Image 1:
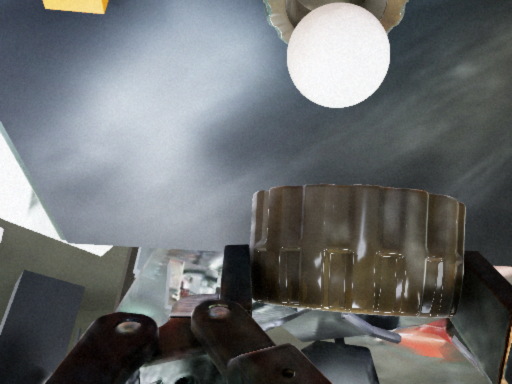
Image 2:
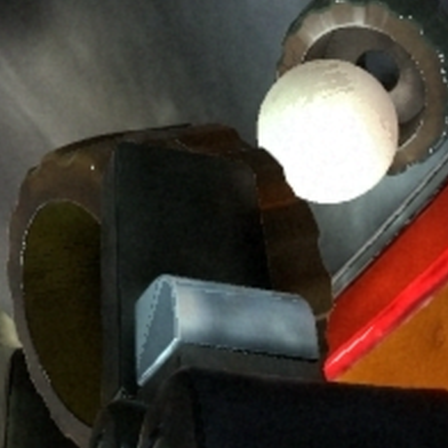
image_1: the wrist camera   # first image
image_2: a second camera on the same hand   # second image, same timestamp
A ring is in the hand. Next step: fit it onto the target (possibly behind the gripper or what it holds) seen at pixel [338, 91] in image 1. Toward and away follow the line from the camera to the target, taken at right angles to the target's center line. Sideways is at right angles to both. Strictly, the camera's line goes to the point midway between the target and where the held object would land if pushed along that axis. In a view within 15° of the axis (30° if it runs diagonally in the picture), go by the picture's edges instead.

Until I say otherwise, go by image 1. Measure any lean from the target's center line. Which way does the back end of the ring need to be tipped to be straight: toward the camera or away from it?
The back end needs to be tipped toward the camera.

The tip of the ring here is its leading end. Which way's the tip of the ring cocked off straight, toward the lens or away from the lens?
Toward

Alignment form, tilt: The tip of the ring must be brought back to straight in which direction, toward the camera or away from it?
The tip must be brought back 25.9° away from the camera.

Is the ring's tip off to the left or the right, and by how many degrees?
The right, 3.4°

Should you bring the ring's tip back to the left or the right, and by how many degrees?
The left, 3.4°

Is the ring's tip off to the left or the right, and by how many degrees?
The right, 3.4°

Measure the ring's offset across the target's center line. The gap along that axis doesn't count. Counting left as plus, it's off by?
-5.0 mm

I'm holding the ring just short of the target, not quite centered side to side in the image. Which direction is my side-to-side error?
Rightward.

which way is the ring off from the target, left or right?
right
